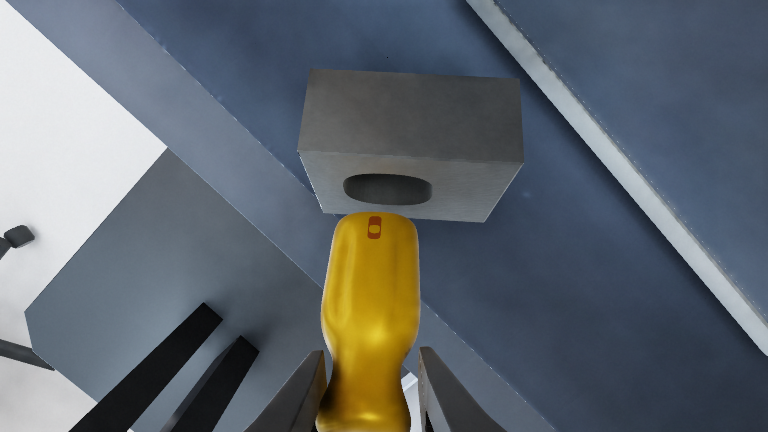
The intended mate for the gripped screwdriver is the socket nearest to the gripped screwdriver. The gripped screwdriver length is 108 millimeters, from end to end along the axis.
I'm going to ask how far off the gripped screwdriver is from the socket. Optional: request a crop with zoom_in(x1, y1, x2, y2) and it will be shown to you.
zoom_in(180, 12, 600, 432)
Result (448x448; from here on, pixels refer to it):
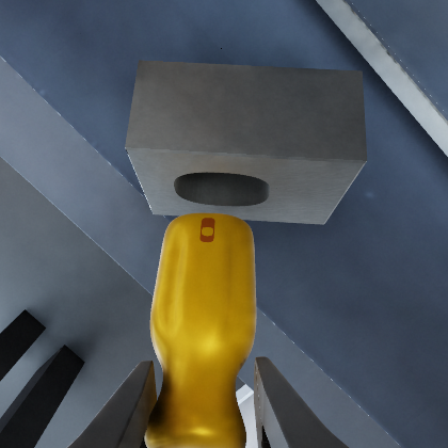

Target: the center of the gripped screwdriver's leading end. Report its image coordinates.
[209, 232]

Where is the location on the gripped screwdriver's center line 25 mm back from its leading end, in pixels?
[204, 302]

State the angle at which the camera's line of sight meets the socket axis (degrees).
66°

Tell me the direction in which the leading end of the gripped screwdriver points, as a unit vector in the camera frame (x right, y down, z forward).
[0.04, -0.73, 0.68]

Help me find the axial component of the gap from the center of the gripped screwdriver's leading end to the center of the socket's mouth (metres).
0.010 m

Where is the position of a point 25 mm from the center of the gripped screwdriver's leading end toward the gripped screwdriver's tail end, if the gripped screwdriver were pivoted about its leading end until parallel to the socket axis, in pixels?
[203, 314]

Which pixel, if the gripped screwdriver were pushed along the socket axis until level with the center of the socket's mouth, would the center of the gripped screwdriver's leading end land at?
[212, 201]

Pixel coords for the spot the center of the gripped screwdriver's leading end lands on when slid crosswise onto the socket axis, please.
[219, 223]

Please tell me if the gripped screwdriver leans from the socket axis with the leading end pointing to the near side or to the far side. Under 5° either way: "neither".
far side

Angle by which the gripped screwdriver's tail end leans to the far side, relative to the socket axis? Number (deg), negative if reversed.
-23

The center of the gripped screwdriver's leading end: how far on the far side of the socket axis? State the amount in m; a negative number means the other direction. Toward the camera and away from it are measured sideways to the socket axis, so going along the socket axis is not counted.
0.009

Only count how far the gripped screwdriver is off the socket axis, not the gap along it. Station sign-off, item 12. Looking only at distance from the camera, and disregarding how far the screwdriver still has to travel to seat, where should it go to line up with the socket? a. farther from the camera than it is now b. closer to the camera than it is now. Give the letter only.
b

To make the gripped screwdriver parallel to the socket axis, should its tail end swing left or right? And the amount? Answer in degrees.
0°

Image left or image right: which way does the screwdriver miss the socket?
Image left

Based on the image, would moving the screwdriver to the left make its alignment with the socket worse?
Yes

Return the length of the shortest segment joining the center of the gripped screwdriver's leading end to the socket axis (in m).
0.010 m
